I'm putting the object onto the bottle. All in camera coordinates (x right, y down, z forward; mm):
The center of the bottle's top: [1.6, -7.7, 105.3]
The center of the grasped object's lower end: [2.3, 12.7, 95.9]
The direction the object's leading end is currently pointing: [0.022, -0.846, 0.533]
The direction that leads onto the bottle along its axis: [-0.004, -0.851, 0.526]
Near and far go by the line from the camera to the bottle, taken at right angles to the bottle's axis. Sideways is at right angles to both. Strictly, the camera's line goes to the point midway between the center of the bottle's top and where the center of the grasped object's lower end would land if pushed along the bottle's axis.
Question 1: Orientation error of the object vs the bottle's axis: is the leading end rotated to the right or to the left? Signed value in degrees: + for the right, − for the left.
1
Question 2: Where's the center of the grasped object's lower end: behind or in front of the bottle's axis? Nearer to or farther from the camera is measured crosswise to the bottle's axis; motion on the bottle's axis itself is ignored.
behind
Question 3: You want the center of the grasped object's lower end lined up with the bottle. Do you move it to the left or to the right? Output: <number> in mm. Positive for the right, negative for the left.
-0.5
